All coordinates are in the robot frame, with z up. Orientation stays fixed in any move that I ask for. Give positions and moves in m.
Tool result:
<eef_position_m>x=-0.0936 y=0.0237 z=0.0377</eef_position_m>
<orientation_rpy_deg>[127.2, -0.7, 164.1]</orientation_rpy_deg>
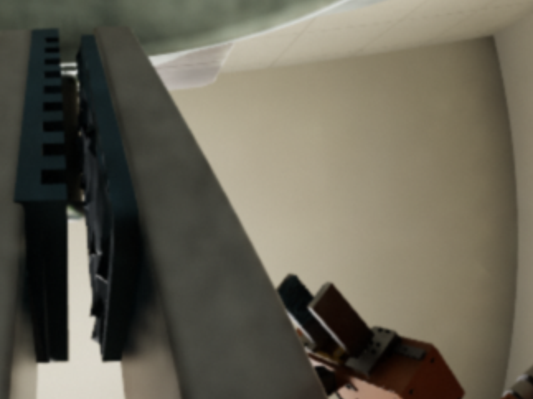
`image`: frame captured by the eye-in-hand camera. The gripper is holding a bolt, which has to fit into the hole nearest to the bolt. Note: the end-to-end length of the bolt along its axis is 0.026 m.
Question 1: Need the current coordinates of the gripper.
x=-0.0936 y=0.0237 z=0.0377

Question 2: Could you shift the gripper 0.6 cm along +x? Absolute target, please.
x=-0.0876 y=0.0237 z=0.0377
